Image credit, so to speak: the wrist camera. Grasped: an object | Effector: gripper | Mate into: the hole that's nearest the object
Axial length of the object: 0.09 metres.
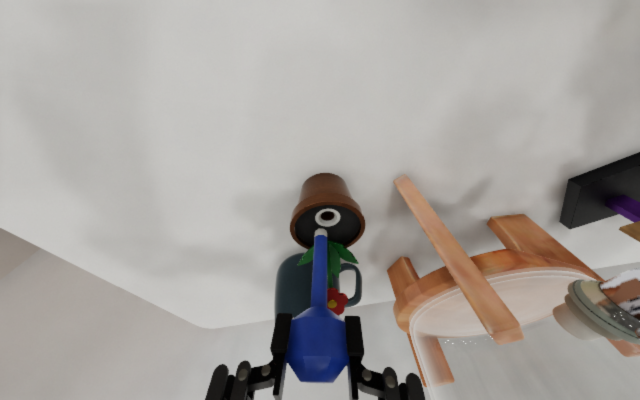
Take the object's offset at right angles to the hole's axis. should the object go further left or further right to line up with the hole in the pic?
further right

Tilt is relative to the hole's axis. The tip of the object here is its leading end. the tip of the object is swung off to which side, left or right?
right

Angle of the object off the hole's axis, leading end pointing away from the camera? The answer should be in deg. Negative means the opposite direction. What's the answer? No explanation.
-4

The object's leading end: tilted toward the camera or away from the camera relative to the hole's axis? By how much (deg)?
Toward, 4 degrees

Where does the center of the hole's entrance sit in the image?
(327, 217)

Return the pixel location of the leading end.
(321, 231)

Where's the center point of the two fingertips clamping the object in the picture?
(318, 326)

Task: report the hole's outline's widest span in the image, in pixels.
17 px

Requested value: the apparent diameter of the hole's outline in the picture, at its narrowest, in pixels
12 px

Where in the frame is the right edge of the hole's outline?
(336, 217)

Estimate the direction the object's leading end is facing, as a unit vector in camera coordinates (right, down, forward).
[0.03, -0.70, 0.71]

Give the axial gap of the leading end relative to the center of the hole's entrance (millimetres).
15 mm

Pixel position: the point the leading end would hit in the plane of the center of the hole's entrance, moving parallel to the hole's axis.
(320, 218)
